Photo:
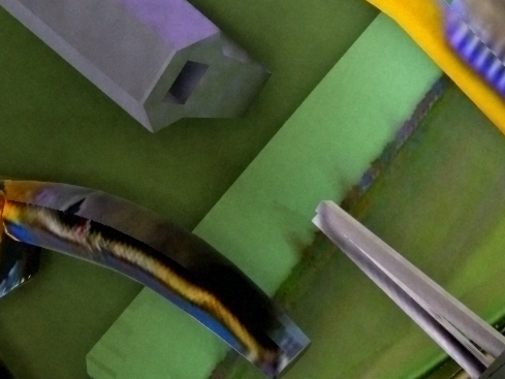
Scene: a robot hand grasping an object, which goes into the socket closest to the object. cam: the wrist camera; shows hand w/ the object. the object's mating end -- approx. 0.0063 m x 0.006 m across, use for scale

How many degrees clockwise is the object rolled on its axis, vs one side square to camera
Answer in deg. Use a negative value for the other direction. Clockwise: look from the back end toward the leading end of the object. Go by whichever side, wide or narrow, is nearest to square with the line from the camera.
-11
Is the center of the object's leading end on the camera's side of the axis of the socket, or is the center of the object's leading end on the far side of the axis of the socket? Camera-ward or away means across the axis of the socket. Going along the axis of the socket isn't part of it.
camera's side
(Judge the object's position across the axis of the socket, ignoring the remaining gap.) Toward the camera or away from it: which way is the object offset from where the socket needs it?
Toward
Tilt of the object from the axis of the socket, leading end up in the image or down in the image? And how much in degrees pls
0°
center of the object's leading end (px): (320, 209)
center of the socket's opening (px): (185, 83)
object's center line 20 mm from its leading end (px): (411, 287)
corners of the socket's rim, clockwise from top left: (187, 60), (209, 65), (184, 104), (161, 101)
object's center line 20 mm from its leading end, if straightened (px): (412, 286)
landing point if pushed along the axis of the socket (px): (160, 74)
